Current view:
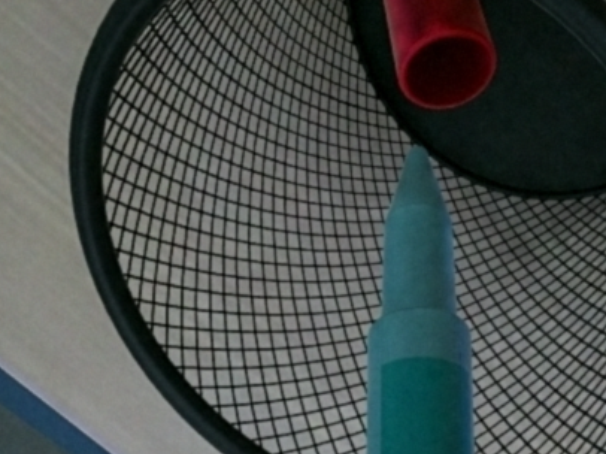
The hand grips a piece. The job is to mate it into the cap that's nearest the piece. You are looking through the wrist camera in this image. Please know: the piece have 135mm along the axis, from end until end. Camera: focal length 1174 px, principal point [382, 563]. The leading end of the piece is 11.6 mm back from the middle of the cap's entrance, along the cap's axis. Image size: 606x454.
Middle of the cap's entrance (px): [447, 71]
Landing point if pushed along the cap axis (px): [405, 99]
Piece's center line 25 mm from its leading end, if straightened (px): [444, 271]
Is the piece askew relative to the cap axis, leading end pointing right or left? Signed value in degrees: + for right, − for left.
+10
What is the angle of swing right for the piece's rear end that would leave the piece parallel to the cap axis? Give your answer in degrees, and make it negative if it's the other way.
+10
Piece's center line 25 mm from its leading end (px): [418, 279]
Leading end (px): [417, 151]
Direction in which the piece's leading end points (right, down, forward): [0.00, -0.93, 0.36]
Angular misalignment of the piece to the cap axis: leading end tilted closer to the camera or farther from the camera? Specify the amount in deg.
1° closer
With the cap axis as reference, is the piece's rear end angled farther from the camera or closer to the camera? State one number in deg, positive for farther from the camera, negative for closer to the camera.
+1
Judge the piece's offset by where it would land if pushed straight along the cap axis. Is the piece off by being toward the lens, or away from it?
Away from the lens, 3.3 mm.
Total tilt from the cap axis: 10°
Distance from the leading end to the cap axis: 0.86 cm
